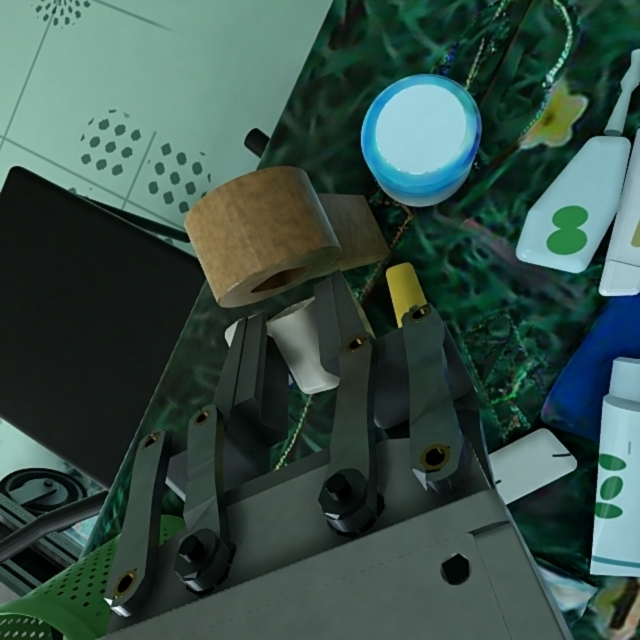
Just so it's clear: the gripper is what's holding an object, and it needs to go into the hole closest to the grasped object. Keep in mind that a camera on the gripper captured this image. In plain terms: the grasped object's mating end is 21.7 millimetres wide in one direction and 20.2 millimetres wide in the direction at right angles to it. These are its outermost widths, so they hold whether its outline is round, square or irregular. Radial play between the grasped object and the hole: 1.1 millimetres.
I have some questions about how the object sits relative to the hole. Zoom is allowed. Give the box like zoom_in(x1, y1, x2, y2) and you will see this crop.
zoom_in(200, 240, 390, 430)
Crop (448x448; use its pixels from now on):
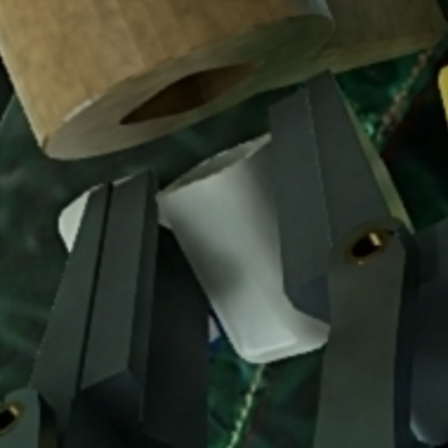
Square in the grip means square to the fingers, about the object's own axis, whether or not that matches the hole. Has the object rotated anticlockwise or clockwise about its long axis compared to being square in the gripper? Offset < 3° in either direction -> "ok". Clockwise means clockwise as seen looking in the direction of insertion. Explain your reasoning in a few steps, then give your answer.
Across its leading end, its midline runs from (176, 180) to (262, 143)
Square in the fingers, that would run from (168, 186) to (269, 136)
So it's rolled about 22° anticlockwise
Answer: anticlockwise
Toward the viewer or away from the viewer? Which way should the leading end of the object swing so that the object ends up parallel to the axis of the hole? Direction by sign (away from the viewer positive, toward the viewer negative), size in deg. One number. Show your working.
If it were straight, the object would be seen about 82° from end-on
It's seen about 96° from end-on
Its tail end leans 96 - 82 = 14° away from the viewer, so its leading end points toward the viewer
Answer: 14
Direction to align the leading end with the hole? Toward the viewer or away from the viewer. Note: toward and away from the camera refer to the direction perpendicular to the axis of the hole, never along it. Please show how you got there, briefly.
Leading end at (218, 162), hole at (191, 93)
Gap along the axis ≈ 14.0 mm
Pushed straight in, it lands at (186, 89)
Its miss has a component of 6.0 px toward the viewer
Scale that way ≈ 1.21 px/mm
Offset = 6.0 / 1.21 = 5.0 mm
Answer: away
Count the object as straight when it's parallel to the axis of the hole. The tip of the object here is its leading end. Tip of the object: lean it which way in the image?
Right
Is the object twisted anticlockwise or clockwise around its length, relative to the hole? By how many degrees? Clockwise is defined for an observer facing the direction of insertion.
7° clockwise
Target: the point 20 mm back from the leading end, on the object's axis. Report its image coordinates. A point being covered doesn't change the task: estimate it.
(271, 262)
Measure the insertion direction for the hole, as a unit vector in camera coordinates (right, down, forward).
[-0.41, -0.91, 0.10]
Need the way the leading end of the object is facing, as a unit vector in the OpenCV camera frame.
[-0.46, -0.88, -0.15]
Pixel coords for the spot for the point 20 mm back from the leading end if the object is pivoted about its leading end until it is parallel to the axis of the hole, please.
(265, 267)
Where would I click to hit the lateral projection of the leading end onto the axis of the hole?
(223, 164)
